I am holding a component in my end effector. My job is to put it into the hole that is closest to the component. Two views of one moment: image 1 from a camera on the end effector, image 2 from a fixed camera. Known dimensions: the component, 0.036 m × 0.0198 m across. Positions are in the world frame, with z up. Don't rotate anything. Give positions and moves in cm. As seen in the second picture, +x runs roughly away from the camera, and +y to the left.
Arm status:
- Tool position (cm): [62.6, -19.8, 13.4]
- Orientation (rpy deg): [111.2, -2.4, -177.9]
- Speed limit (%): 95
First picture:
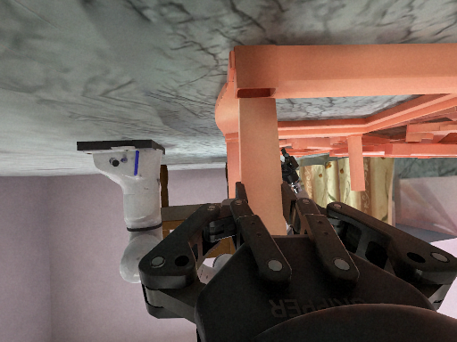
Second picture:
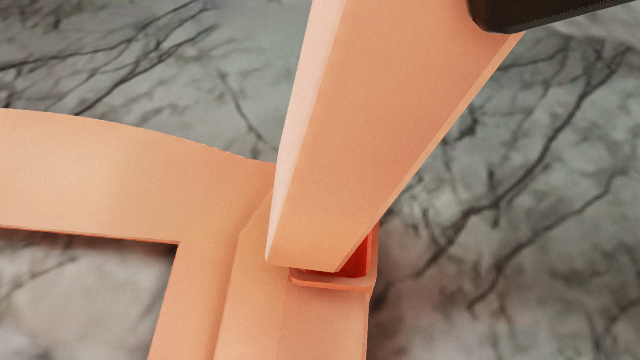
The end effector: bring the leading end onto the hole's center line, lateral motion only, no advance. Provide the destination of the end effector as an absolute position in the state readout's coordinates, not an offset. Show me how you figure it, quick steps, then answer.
Now at [62.6, -19.8, 13.4]
Move by [0.2, -0.8, 0.0]
x: 62.6 + 0.2 = 62.8
y: -19.8 - 0.8 = -20.6
z: 13.4 + 0.0 = 13.4
So: [62.8, -20.6, 13.4]
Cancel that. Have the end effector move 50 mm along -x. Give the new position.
[57.6, -19.8, 13.4]
